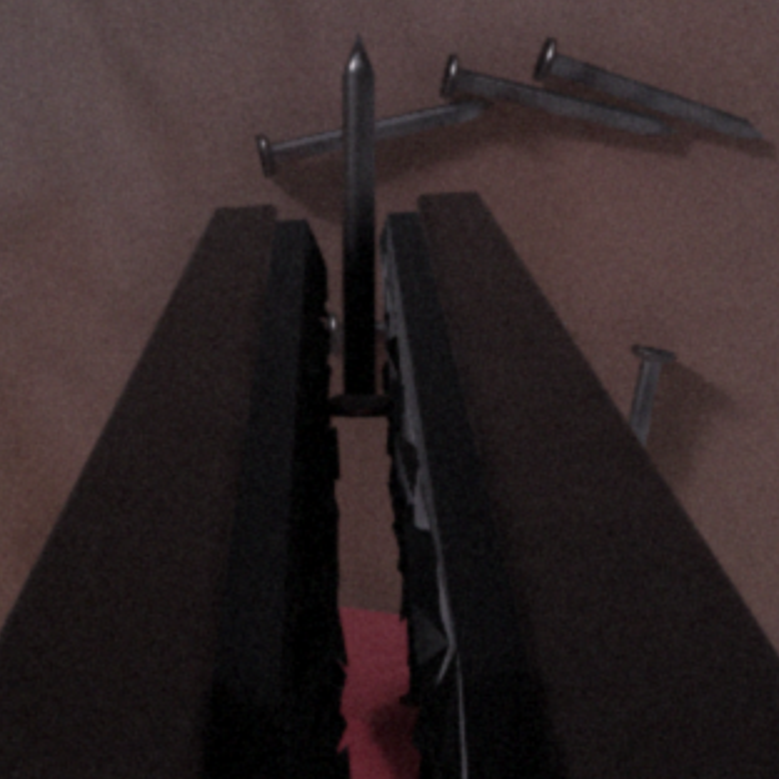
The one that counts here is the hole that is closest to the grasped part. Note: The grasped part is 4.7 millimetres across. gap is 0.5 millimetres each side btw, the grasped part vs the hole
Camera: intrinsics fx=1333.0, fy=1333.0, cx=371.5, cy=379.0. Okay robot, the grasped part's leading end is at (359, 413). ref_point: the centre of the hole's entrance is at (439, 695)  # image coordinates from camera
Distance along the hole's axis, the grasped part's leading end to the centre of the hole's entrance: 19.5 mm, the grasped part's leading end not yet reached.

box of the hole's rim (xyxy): [397, 683, 480, 707]
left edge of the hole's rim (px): (397, 700)
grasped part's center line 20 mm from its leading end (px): (358, 98)
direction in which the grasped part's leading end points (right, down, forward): [0.00, 1.00, 0.09]
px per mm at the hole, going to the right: 14.9
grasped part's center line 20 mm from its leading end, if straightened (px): (316, 106)
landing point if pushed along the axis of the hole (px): (402, 712)
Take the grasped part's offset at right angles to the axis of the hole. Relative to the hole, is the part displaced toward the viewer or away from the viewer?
Toward the viewer
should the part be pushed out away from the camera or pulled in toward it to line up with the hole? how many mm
pushed out away from the camera, 3.1 mm
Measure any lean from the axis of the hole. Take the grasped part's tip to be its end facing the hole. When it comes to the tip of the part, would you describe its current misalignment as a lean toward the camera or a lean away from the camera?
Away
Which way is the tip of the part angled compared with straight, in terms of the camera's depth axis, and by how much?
Away from the camera, 5°
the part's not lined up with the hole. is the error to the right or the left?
to the left
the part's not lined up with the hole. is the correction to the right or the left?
to the right
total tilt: 9°
